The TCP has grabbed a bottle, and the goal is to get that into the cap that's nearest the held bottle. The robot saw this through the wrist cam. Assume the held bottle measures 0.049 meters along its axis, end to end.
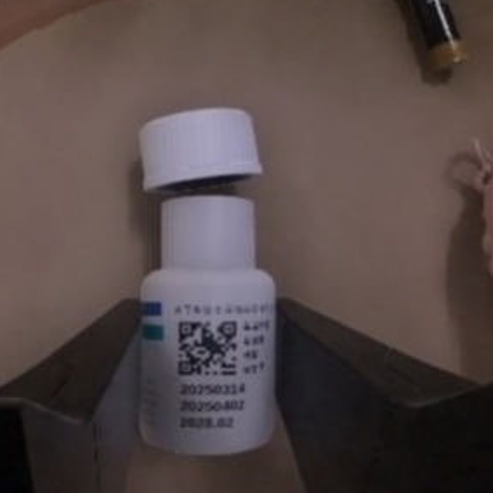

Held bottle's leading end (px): [207, 205]
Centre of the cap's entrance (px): [203, 183]
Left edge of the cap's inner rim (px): [153, 190]
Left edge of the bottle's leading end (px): [161, 205]
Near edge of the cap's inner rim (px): [202, 178]
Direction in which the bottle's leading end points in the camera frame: [0.01, -0.98, 0.19]
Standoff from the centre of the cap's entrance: 4.6 mm
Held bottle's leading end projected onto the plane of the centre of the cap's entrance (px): [204, 183]
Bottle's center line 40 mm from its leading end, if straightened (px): [230, 392]
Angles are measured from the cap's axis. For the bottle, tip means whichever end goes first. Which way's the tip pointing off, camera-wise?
Away from the camera.
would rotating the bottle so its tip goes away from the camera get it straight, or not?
no
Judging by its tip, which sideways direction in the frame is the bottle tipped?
Right
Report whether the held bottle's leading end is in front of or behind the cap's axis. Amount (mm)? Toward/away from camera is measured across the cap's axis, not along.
Hard to tell from this view: probably between 4.0 mm in front and 12.0 mm behind. A closer look or another angle would help.
